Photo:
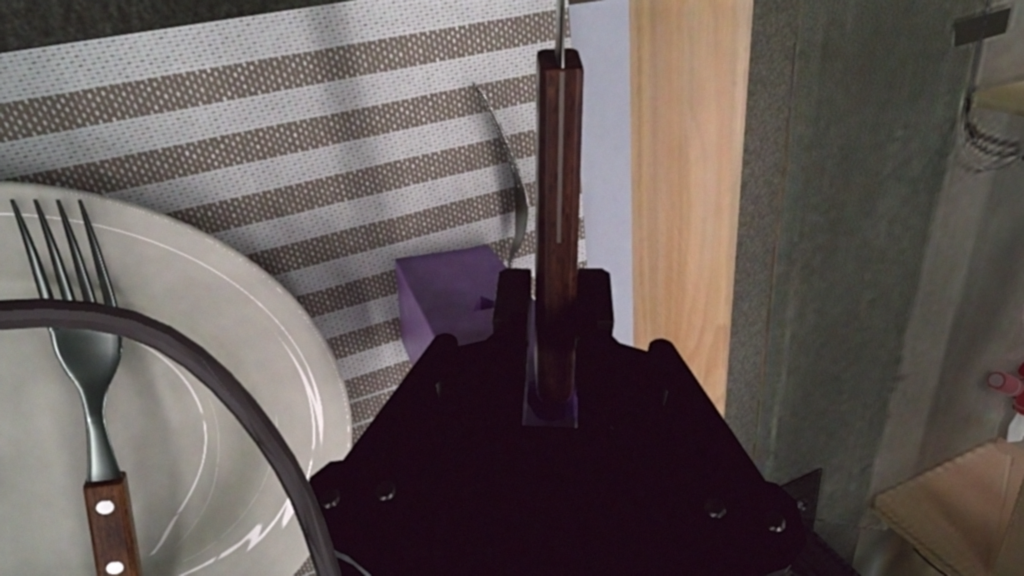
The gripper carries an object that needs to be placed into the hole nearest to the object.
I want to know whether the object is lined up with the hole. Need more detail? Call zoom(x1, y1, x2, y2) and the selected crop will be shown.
zoom(450, 180, 750, 480)
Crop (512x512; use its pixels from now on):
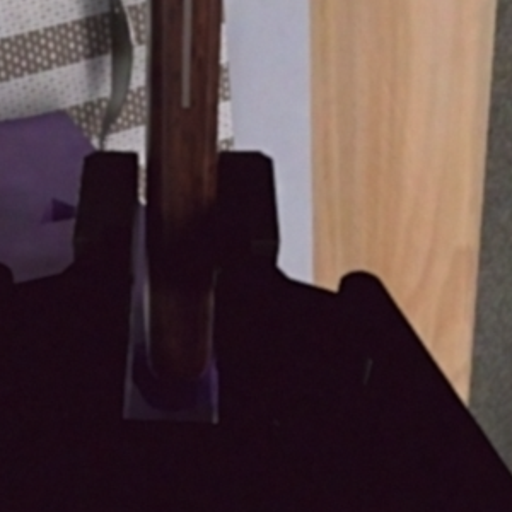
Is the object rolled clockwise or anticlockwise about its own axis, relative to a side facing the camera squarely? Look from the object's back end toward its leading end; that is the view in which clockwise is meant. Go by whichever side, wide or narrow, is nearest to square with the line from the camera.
Anticlockwise
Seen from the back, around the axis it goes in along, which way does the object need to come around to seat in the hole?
Counterclockwise
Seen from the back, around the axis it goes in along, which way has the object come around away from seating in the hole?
Clockwise
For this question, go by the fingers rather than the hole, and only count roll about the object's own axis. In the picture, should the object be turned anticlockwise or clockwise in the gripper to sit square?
clockwise
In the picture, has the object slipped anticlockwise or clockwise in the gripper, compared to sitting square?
anticlockwise
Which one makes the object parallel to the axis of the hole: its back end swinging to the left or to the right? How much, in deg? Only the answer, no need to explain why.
0°
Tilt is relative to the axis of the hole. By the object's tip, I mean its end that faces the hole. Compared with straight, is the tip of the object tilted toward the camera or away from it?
The tip is tilted 11° away from the camera.
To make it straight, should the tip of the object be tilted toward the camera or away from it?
The tip should be tilted 11° toward the camera.
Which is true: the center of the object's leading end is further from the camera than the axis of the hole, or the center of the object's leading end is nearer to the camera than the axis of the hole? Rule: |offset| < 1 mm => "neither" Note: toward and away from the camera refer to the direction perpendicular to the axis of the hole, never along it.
neither
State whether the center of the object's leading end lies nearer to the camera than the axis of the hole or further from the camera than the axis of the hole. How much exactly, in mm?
0 mm
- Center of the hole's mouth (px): [173, 371]
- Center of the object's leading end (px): [176, 356]
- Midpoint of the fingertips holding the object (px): [177, 171]
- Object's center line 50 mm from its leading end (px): [182, 104]
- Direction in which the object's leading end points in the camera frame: [0.02, 0.80, 0.60]
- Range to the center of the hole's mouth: 19.5 cm
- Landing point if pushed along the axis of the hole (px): [175, 373]
